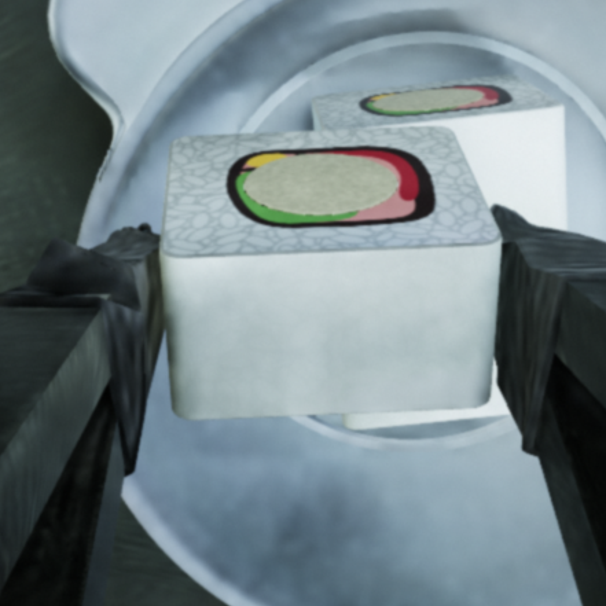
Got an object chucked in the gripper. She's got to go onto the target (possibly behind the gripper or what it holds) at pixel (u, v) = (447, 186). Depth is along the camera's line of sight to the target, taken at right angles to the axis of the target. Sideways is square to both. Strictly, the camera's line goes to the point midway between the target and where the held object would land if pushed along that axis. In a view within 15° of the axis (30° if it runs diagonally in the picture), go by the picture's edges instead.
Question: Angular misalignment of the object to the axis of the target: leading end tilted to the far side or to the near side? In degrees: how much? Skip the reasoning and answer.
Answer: Near side, 9°

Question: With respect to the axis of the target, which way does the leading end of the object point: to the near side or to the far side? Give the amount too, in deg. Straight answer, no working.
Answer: Near side, 9°

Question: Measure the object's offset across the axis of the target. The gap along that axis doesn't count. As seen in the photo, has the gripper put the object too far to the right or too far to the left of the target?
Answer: It has put it too far to the left.

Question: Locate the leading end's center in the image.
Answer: (306, 217)

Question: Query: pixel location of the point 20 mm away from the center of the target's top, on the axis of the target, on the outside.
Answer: (472, 219)

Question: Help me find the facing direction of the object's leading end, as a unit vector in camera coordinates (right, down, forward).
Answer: [-0.02, -0.46, 0.89]

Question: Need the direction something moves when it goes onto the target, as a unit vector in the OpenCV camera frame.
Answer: [-0.01, -0.31, 0.95]

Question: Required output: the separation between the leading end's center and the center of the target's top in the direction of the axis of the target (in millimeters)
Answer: 3.6 mm

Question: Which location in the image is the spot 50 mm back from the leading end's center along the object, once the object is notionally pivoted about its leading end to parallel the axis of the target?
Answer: (332, 330)

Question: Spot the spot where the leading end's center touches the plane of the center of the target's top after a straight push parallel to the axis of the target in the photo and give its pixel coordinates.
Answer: (305, 212)
